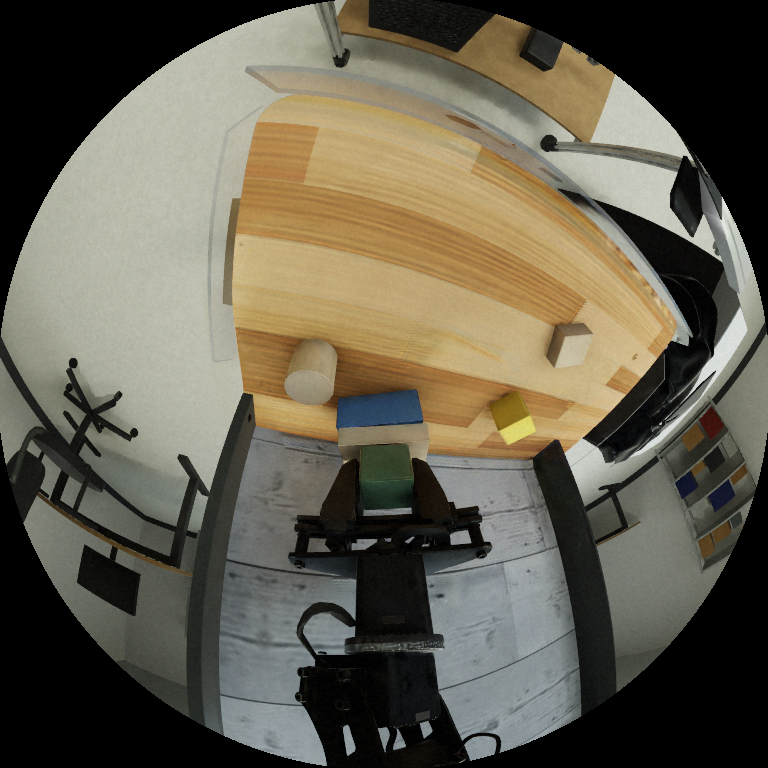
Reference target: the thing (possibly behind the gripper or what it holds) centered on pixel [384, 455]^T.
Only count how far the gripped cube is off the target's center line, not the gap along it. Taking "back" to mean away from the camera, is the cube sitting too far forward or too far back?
too far forward
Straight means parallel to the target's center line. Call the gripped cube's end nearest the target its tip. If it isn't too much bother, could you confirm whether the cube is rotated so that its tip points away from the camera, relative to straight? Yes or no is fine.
Yes
